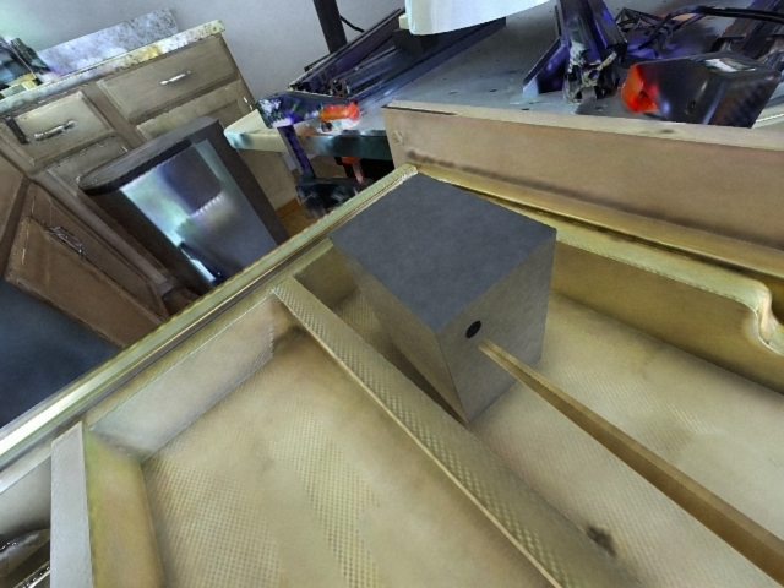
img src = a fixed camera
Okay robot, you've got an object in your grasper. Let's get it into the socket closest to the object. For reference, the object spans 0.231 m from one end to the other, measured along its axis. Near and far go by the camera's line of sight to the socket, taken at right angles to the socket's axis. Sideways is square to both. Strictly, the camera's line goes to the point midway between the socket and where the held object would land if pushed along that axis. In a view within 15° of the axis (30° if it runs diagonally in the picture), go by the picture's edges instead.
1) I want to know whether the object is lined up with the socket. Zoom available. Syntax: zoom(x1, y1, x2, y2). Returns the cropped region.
zoom(380, 260, 550, 430)
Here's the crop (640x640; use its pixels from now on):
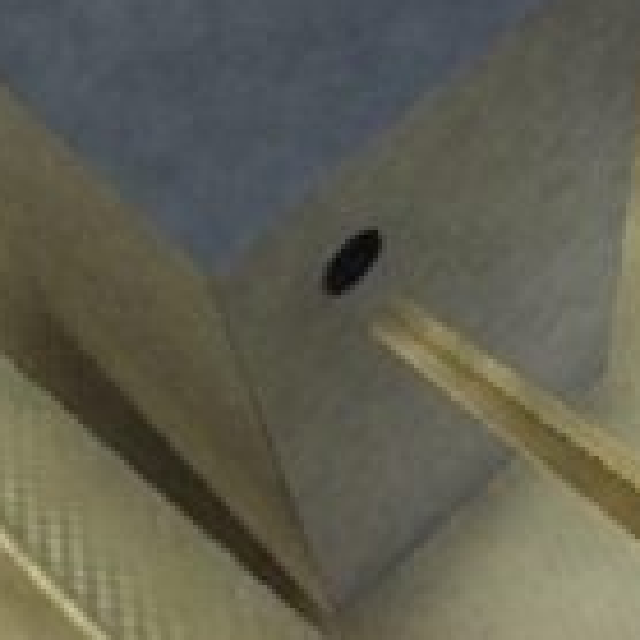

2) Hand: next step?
Tilt the object's back end 3° down in the image and 2° toward the camera, pivoting on its leading end. Shift the object 1.3 mm up in the image and 0.9 mm away from the camera. Then guide it straight in.

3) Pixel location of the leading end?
(384, 313)

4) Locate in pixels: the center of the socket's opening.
(352, 262)

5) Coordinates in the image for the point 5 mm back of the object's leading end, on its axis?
(448, 360)

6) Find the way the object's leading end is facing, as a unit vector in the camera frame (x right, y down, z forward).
[-0.61, -0.48, 0.62]

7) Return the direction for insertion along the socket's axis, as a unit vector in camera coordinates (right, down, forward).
[-0.56, -0.51, 0.65]

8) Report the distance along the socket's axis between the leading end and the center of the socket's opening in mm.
4.3 mm

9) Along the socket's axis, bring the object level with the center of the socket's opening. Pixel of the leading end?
(335, 273)

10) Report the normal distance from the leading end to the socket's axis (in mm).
1.6 mm
